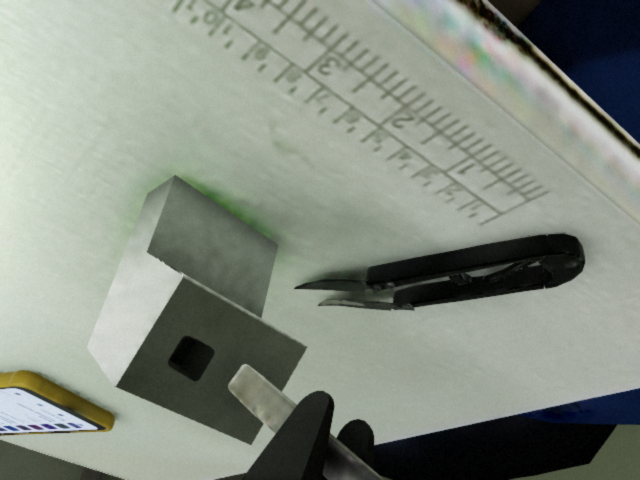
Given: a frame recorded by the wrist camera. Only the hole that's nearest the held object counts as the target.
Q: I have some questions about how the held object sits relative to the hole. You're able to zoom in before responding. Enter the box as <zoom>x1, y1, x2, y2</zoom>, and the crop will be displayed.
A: <zoom>120, 270, 330, 480</zoom>
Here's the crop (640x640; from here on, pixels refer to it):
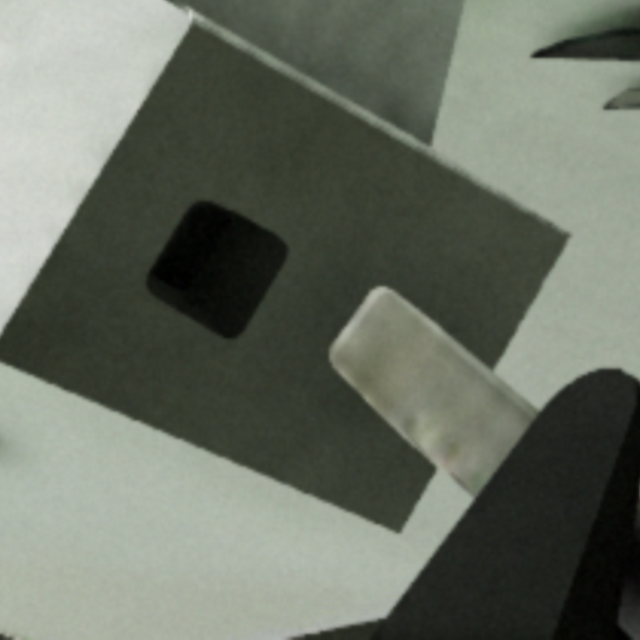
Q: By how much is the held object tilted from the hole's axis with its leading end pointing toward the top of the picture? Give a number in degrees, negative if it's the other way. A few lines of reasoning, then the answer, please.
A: Leading end at [361, 326]
20 mm back along its center line: [472, 423]
If it were straight, that would be at [476, 423]
The difference has a component of 1.6 px toward the top of the picture
At about 12.91 px/mm, that's 1.6 / 12.91 = 0.1 mm
Its tail end leans asin(0.1 / 20) = 0° that way
Final answer: 0
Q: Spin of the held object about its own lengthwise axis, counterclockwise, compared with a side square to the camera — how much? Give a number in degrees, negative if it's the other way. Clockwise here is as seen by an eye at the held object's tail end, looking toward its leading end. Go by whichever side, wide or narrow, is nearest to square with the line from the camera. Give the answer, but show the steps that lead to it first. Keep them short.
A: Across its leading end, its midline runs from [332, 365] to [389, 287]
Square to the camera, that would run from [329, 362] to [392, 289]
So it's rolled about 5° counterclockwise
Final answer: 5
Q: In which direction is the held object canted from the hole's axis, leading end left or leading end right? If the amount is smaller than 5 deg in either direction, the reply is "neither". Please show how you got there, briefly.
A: Leading end at [361, 326]
20 mm back along its center line: [472, 423]
If it were straight, that would be at [476, 423]
The difference has a component of 4.2 px left
At about 12.84 px/mm, that's 4.2 / 12.84 = 0.3 mm
Its tail end leans asin(0.3 / 20) = 1° that way, so its leading end points right
Final answer: neither
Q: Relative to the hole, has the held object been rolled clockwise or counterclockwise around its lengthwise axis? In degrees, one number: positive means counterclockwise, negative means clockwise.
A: -7
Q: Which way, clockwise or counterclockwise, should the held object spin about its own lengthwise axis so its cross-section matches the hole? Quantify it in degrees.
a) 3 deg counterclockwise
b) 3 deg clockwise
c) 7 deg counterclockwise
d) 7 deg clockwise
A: c
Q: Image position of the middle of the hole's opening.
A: [217, 269]
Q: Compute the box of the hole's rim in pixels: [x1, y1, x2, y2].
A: [147, 201, 287, 339]
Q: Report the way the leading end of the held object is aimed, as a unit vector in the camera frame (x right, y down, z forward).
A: [-0.51, -0.17, 0.85]
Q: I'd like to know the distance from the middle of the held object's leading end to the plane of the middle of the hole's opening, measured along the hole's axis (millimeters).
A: 14.8 mm
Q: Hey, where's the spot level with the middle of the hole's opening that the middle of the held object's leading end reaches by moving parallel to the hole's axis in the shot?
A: [290, 266]
